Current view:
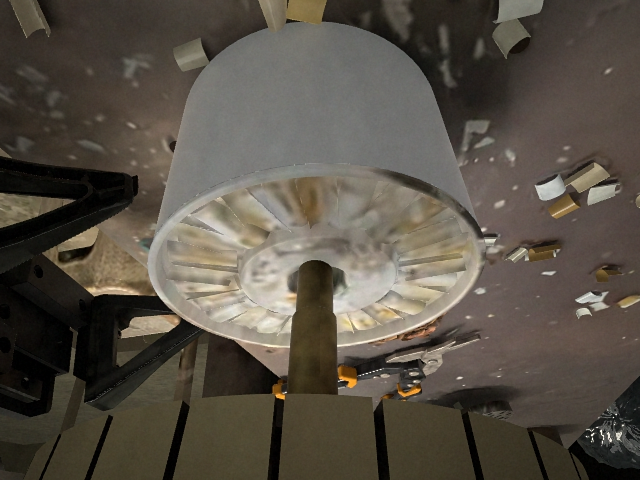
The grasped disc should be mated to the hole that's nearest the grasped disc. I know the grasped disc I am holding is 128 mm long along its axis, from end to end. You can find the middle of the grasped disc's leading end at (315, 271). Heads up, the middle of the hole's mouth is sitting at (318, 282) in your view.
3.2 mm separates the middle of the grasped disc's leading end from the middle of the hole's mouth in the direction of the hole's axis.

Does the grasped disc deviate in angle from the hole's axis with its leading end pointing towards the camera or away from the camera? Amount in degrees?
9° away
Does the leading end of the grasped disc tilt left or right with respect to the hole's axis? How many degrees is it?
3° right
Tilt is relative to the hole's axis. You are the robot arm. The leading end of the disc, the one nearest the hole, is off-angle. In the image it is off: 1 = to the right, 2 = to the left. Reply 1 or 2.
1
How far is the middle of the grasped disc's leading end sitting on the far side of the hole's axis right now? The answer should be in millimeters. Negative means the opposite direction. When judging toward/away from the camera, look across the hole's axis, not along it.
-14
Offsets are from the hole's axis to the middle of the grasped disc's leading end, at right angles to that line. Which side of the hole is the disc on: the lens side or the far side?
the lens side
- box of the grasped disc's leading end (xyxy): [298, 259, 332, 282]
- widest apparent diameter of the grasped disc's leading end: 35 px
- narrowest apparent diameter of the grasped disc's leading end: 23 px
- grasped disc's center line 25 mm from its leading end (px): (314, 327)
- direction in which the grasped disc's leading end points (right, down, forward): [0.01, -0.70, 0.71]
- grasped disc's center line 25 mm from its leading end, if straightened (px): (318, 332)
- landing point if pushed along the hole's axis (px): (315, 264)
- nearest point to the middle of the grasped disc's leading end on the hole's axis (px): (318, 289)
